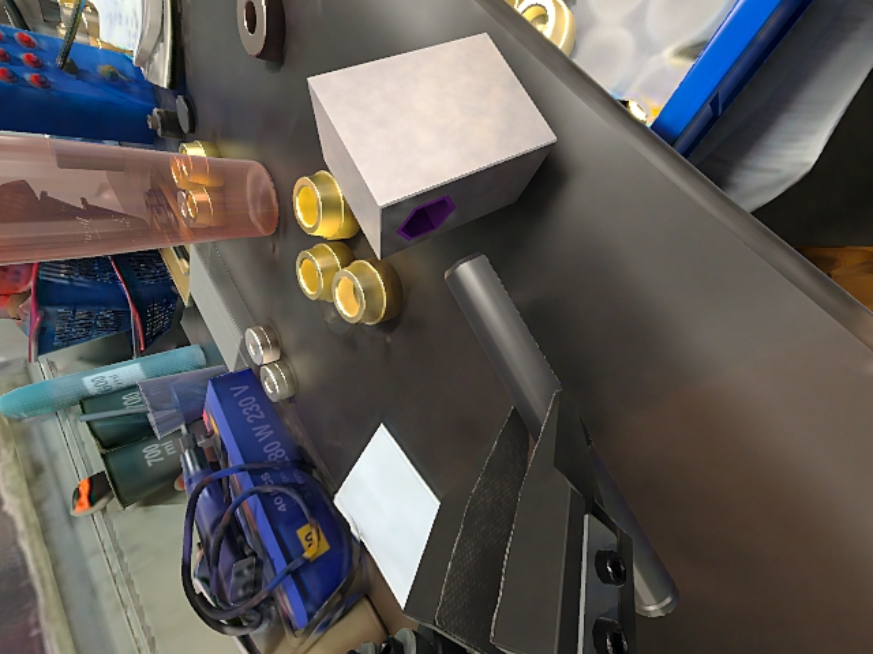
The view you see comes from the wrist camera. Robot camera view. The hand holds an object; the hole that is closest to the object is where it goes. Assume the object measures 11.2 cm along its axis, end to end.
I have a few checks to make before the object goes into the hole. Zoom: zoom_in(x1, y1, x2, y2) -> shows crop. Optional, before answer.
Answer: zoom_in(380, 180, 660, 460)
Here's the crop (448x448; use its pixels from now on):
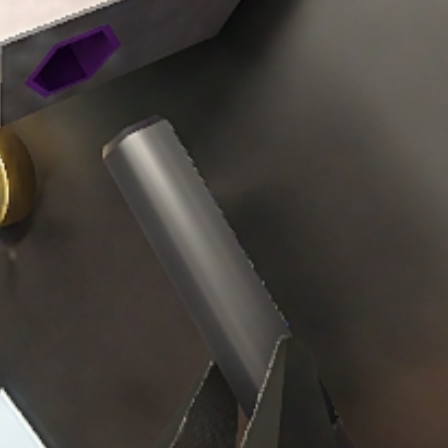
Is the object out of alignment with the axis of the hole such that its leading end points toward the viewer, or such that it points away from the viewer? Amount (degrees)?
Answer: 1 deg away
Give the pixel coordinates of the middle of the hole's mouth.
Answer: [74, 63]
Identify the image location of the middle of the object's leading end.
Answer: [133, 134]
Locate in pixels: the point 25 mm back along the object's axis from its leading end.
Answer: [193, 239]
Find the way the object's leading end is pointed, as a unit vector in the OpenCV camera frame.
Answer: [-0.47, -0.87, 0.14]
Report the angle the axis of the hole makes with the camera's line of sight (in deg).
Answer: 66
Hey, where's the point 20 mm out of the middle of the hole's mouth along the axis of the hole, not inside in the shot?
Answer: [120, 143]
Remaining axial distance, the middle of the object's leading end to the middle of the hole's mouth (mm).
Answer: 19.8 mm
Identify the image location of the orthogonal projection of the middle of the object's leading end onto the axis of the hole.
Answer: [119, 142]
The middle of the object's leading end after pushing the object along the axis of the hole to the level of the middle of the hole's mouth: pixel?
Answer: [87, 55]
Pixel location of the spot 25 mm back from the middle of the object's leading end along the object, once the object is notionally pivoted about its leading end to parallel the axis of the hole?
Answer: [195, 239]
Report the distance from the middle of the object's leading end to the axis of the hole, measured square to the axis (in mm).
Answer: 3.2
